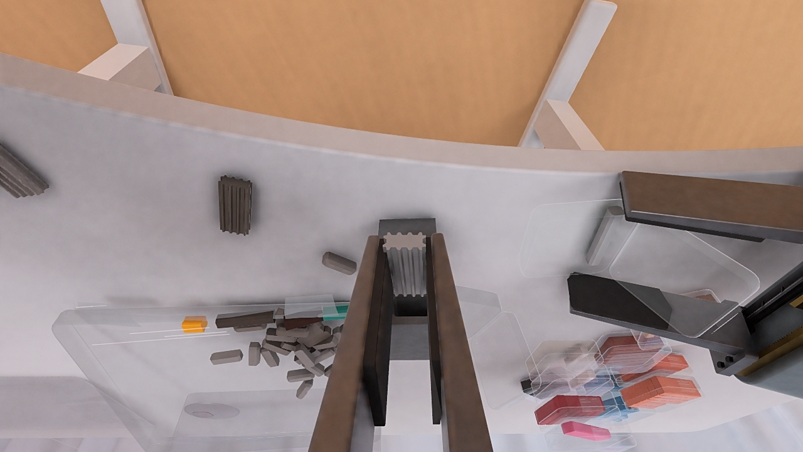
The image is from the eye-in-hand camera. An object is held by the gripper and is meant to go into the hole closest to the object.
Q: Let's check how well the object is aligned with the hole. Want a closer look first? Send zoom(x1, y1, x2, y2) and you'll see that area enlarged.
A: zoom(350, 200, 500, 350)
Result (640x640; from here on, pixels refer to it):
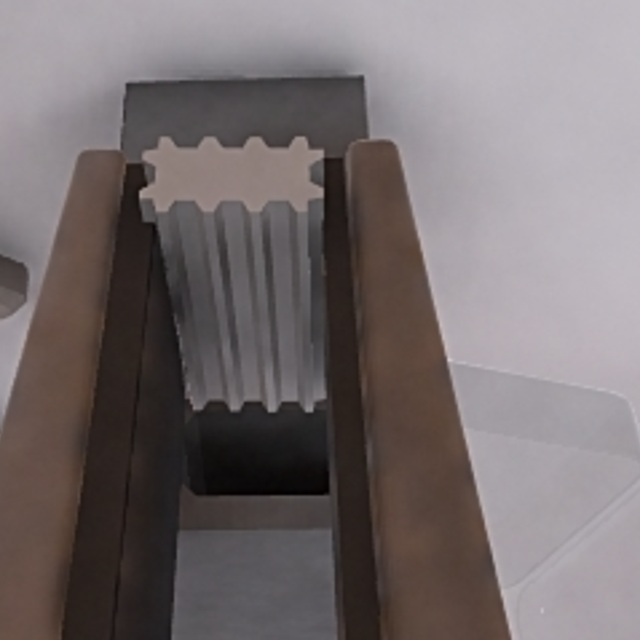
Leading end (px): (253, 377)
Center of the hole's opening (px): (263, 452)
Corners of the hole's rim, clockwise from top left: (182, 411), (344, 409), (348, 494), (179, 496)
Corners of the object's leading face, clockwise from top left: (183, 344), (326, 346), (326, 412), (179, 410)
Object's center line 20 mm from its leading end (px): (242, 276)
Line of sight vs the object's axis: 26 deg
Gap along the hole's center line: 14.2 mm
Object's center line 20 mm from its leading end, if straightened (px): (245, 251)
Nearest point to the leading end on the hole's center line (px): (259, 377)
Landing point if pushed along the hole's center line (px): (258, 452)
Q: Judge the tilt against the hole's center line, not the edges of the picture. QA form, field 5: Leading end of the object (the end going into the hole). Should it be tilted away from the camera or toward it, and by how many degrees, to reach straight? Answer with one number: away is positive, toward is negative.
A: -7°
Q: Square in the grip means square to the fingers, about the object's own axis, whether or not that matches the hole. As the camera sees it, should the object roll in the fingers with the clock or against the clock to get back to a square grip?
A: against the clock
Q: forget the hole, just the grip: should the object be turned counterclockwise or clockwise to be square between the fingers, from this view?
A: counterclockwise
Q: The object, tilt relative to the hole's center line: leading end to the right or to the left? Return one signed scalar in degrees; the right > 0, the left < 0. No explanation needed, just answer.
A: 1
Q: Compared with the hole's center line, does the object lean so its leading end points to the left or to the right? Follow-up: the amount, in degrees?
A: 1 deg right
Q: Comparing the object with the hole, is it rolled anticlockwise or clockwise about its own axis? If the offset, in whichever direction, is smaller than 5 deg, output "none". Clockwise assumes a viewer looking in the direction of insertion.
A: none
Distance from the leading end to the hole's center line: 0.6 mm
